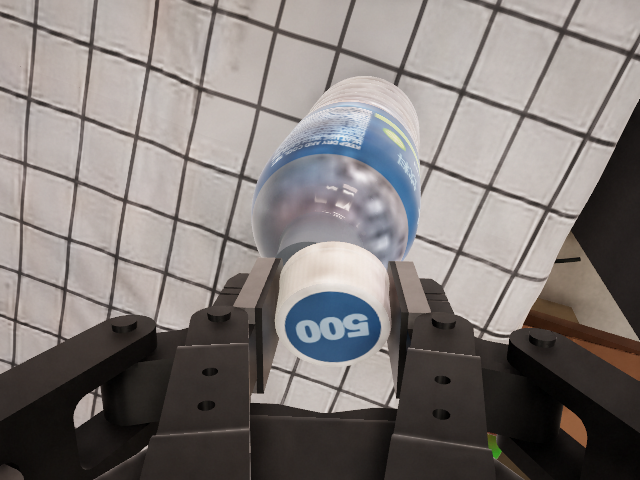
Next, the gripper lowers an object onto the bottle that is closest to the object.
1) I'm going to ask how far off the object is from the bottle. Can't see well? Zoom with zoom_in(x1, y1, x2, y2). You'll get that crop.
zoom_in(230, 180, 450, 400)
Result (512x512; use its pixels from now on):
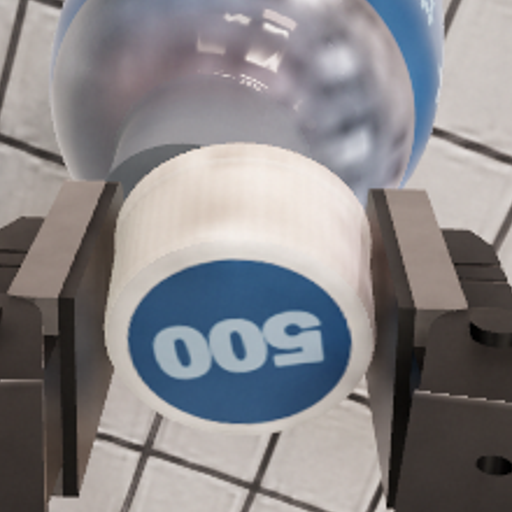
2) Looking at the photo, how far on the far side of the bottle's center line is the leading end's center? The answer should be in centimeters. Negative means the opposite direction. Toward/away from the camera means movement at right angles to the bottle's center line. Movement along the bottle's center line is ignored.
-0.4
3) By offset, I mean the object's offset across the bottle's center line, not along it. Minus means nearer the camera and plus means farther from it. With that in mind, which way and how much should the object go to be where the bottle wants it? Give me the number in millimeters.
+4 mm
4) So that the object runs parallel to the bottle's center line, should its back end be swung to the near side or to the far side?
Near side
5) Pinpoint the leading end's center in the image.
(242, 247)
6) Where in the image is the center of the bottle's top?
(188, 232)
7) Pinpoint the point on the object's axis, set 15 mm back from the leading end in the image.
(239, 332)
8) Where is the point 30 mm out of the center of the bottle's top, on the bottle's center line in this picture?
(140, 367)
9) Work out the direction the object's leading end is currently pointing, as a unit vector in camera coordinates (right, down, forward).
[0.04, -0.56, 0.82]
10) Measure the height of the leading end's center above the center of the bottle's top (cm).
0.6 cm
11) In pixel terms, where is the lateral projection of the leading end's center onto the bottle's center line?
(180, 256)
